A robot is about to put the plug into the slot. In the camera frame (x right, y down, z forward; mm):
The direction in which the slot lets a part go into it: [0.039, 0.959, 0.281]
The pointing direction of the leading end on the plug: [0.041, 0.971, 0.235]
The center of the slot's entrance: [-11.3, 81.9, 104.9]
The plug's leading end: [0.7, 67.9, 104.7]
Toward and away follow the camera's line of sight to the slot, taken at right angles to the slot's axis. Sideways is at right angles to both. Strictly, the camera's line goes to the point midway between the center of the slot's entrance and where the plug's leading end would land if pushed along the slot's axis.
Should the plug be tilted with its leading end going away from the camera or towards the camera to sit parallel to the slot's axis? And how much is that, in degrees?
Away, 3 deg

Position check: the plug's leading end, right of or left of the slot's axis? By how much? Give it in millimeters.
Right, 12.9 mm

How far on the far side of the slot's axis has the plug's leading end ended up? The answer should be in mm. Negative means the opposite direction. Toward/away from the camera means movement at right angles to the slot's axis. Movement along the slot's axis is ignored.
+2.3

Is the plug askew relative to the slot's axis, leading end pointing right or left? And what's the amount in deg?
0 deg
